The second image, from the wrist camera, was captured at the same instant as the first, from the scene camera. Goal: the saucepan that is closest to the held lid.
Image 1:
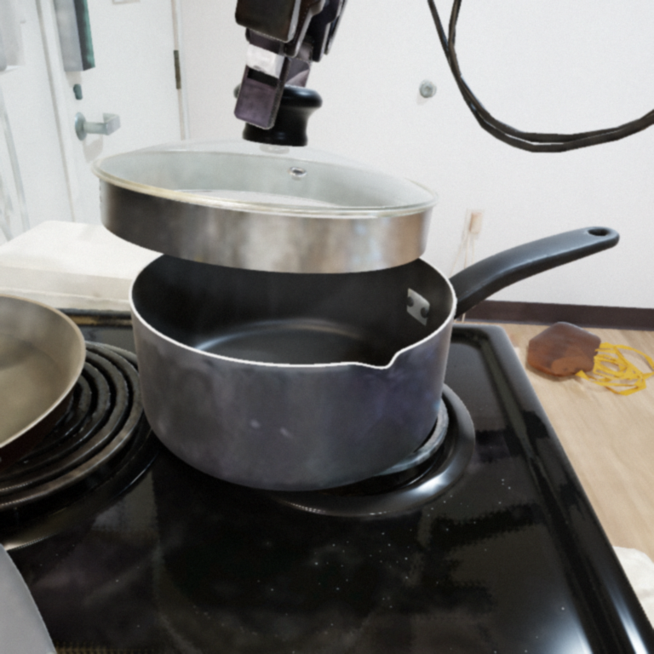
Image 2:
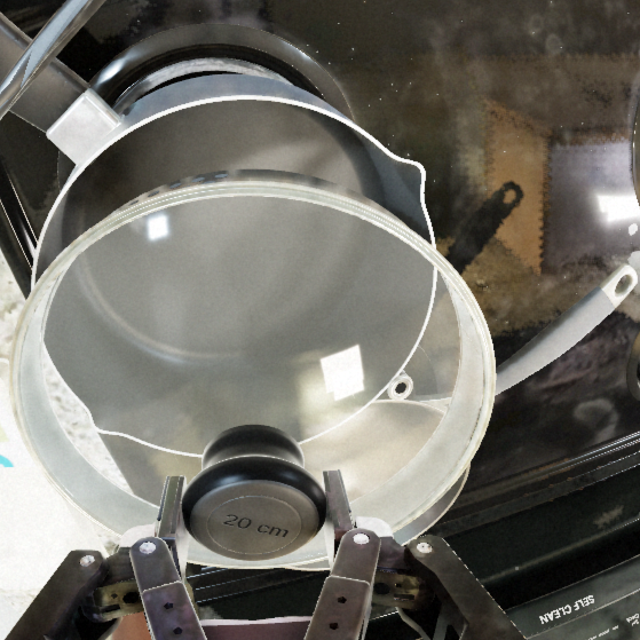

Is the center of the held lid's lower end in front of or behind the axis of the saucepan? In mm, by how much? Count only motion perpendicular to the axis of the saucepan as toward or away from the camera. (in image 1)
Behind, 5.4 mm

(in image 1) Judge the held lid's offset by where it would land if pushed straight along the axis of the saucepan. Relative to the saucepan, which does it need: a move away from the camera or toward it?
toward

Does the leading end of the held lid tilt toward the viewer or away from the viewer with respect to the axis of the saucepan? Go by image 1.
Toward

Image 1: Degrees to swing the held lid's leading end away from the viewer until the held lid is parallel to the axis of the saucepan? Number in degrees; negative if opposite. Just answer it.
6

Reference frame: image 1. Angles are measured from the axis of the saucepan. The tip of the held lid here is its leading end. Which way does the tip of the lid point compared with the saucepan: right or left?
Left

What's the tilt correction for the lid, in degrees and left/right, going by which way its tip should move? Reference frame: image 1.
4° right
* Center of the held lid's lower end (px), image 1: [268, 225]
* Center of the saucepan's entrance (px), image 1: [294, 283]
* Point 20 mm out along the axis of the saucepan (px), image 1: [294, 254]
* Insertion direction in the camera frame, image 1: [-0.04, 0.87, 0.48]
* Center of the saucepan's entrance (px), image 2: [241, 309]
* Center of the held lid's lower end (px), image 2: [251, 384]
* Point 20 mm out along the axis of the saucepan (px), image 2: [247, 331]
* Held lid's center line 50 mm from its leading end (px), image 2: [253, 462]
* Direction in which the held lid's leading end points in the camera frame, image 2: [-0.03, -0.60, 0.80]
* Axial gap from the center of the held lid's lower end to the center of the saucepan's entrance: 37.2 mm
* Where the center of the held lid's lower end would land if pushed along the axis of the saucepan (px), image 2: [240, 338]
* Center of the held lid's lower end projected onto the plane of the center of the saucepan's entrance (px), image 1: [268, 279]
